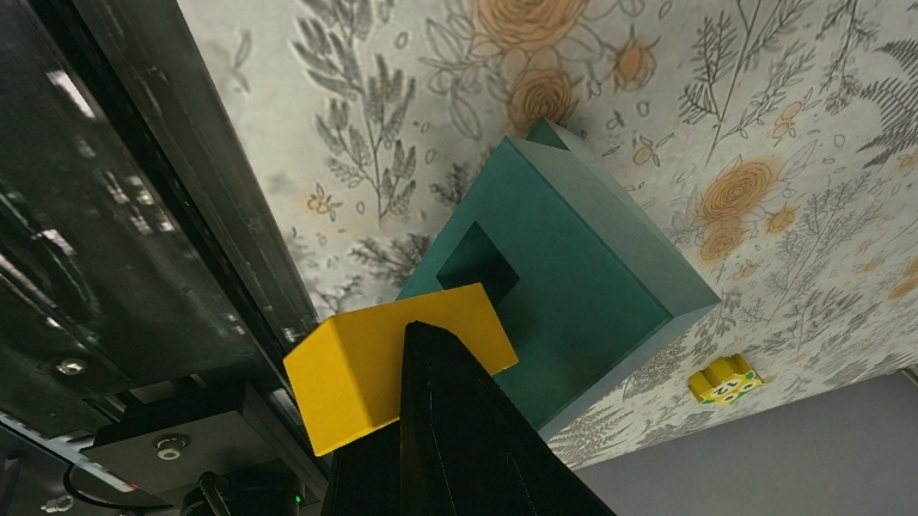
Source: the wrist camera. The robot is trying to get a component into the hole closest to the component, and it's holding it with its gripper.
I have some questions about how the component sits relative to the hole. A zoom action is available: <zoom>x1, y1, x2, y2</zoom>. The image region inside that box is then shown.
<zoom>220, 36, 700, 516</zoom>
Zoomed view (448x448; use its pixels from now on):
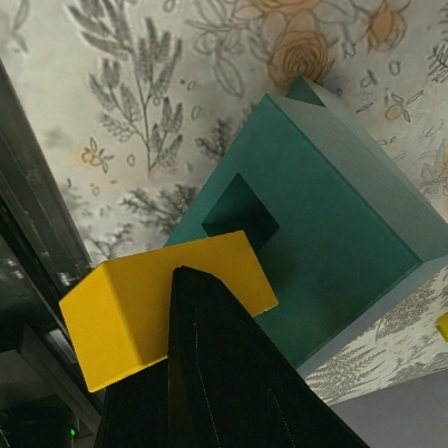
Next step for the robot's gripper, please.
Swing the component's back end 4.4° up in the image, pivoting on its leading end. Turn it 14.9° counterclockwise, as seen from its back end. Move the component 18 mm up in the image and 6 mm away from the camera. Then slide it straight in.
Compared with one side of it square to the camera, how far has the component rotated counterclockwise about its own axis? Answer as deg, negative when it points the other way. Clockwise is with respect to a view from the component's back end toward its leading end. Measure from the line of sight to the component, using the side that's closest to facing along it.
+8.0
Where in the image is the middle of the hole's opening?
(237, 225)
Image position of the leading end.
(234, 281)
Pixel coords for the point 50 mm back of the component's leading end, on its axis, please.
(95, 330)
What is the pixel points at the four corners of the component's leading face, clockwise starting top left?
(195, 263), (244, 229), (280, 303), (225, 330)
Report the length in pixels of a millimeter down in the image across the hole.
2.8
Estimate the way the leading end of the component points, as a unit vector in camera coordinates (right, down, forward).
[0.67, -0.10, 0.73]
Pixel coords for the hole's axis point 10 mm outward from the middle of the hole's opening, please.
(216, 227)
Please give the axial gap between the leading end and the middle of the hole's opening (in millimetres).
12 mm
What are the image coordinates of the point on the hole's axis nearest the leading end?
(212, 227)
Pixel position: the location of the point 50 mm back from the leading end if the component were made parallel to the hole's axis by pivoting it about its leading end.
(90, 314)
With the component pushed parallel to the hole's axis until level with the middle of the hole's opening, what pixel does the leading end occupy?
(258, 276)
